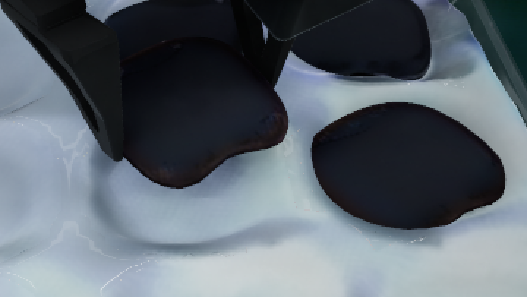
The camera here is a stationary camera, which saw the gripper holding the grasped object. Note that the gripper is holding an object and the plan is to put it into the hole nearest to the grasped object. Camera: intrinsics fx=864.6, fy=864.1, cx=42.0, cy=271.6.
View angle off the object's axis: 42°

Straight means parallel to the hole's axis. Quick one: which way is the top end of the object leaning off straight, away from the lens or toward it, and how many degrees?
Toward the lens, 7°

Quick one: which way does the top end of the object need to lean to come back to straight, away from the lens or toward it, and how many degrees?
Away from the lens, 7°
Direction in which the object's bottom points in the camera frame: [0.05, 0.51, 0.86]

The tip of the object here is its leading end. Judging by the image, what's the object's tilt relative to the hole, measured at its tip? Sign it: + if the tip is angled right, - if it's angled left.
-5°
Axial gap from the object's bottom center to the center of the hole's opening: 0.0211 m
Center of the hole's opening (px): (172,173)

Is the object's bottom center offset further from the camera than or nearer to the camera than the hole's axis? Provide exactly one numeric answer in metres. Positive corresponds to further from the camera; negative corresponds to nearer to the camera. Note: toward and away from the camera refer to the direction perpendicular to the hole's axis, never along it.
+0.0181
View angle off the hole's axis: 45°

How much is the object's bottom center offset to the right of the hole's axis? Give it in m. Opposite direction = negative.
+0.0075
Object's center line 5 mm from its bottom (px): (190,102)
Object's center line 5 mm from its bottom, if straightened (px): (189,101)
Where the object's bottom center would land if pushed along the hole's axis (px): (189,145)
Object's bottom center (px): (189,110)
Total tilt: 9°
